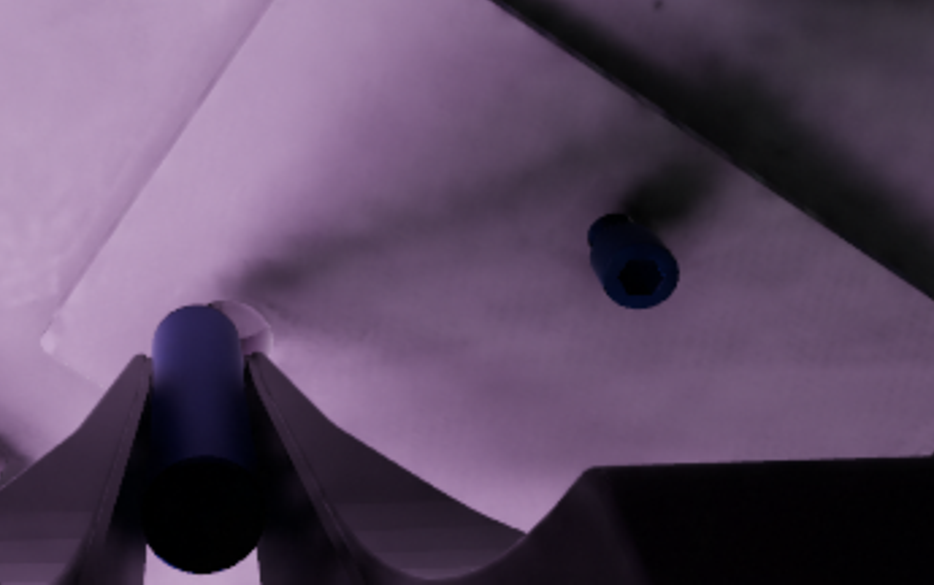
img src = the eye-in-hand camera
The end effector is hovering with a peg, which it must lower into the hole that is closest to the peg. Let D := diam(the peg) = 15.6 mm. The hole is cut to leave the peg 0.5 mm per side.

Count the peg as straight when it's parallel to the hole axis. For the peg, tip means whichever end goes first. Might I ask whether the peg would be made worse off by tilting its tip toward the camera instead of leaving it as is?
No
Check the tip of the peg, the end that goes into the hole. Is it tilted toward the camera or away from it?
Away from it
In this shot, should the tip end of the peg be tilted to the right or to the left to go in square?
It should be tilted to the right.
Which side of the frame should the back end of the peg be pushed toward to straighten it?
Left
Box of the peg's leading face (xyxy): [151, 303, 240, 388]
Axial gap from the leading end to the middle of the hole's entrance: 1.5 cm
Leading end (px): (196, 346)
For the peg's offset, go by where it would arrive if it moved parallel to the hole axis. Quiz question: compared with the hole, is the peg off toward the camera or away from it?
Toward it
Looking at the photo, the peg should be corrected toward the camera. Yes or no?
No
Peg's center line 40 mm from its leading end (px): (201, 476)
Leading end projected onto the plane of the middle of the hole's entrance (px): (205, 300)
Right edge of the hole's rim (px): (271, 348)
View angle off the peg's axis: 24°
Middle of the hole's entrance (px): (227, 339)
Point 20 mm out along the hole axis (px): (217, 406)
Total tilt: 12°
